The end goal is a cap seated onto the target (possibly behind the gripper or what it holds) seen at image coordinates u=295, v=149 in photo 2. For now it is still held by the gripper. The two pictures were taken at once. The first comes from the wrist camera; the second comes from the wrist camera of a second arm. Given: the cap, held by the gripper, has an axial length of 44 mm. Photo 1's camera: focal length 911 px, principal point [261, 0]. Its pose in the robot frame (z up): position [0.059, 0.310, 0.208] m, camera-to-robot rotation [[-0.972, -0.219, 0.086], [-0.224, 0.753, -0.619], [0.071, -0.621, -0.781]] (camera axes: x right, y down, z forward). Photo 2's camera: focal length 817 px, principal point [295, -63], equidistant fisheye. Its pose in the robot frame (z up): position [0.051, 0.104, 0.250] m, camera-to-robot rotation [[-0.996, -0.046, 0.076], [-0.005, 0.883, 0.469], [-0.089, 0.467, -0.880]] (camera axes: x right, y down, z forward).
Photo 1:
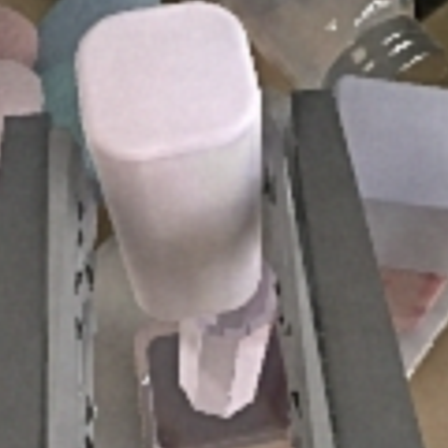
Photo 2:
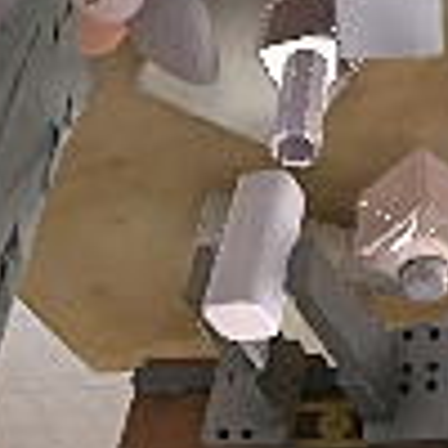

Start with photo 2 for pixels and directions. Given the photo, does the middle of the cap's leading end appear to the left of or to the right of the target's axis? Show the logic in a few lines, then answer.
Leading end at [271, 190], target at [295, 149]
Gap along the axis ≈ 14.8 mm
Pushed straight on, it lands at [277, 154]
Its miss has a component of 16.8 px left
Scale that way ≈ 3.55 px/mm
Offset = 16.8 / 3.55 = 4.7 mm
=> left
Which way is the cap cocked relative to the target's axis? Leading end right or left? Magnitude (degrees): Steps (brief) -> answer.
Leading end at [271, 190]
30 mm back along its center line: [250, 278]
If it were straight, that would be at [258, 276]
The difference has a component of 7.4 px left
At about 4.12 px/mm, that's 7.4 / 4.12 = 1.8 mm
Its back end leans asin(1.8 / 30) = 3° that way, so its leading end points right
=> right, 3°
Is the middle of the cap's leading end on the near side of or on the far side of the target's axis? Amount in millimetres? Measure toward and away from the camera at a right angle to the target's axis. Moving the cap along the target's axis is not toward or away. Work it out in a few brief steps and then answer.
Photo 2: leading end at [271, 190], target at [295, 149]
Photo 1: leading end at [193, 255], target at [230, 290]
Let g be the gap along the axis, d the offset away from photo 2's camera, and s the offset to the right in photo 2
s ≈ -4.7 mm
In photo 2 it looks 12.1 mm out along the axis: 0.68 g + 0.73 d + 0.01 s = 12.1
In photo 1 it looks 3.7 mm out along the axis: 0.36 g - 0.91 d - 0.22 s = 3.7
Solving: g = 14.7 mm, d = 2.9 mm
=> far side, 2.9 mm
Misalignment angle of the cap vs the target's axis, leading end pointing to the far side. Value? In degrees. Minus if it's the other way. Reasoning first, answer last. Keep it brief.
If it were straight, the cap would be seen about 46° from end-on
It's seen about 49° from end-on
Its back end leans 49 - 46 = 3° to the far side, so its leading end points to the near side
=> -3
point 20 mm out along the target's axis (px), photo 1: [237, 231]
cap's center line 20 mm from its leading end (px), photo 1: [183, 186]
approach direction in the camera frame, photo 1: [-0.07, 0.62, 0.78]
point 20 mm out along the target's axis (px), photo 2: [288, 200]
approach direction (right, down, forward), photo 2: [0.09, -0.47, 0.88]
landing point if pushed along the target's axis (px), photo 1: [192, 297]
